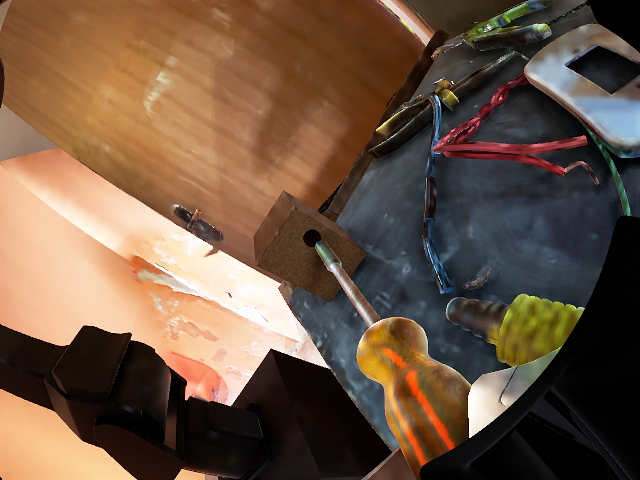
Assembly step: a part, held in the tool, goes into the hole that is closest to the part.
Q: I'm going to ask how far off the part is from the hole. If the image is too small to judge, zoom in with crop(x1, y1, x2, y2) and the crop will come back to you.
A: crop(260, 210, 360, 310)
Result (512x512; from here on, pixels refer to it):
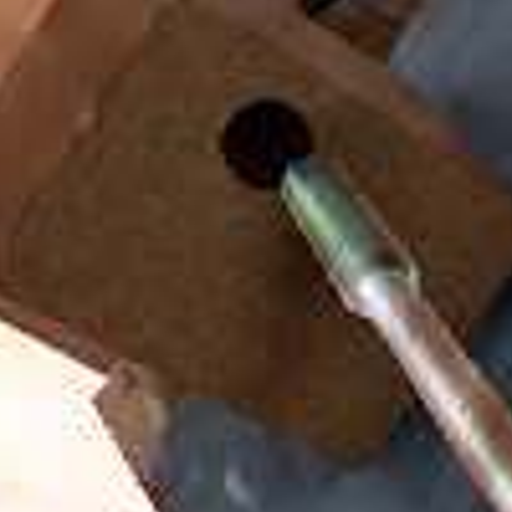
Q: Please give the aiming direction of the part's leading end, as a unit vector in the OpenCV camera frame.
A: [-0.23, -0.33, 0.92]
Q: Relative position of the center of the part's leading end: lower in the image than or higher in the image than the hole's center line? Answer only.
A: lower
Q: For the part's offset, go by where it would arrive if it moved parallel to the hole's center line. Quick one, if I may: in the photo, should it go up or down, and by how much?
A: Up, 6.0 mm
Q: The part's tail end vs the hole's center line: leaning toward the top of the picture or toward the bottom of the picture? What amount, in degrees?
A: 2° up
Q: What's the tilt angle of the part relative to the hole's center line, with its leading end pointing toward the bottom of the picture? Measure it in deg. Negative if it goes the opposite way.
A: 2
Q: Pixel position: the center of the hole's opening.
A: [268, 145]
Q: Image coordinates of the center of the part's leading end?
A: [314, 185]
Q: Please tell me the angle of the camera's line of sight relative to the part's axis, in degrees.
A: 25
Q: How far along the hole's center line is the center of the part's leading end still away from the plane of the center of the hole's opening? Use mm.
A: 0.5 mm
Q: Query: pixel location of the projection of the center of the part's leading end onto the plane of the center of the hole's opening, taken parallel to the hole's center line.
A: [313, 184]
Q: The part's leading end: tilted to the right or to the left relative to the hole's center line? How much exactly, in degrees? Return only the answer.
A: 1° right
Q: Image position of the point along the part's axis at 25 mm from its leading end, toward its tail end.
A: [365, 262]
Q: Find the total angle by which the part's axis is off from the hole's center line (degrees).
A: 3
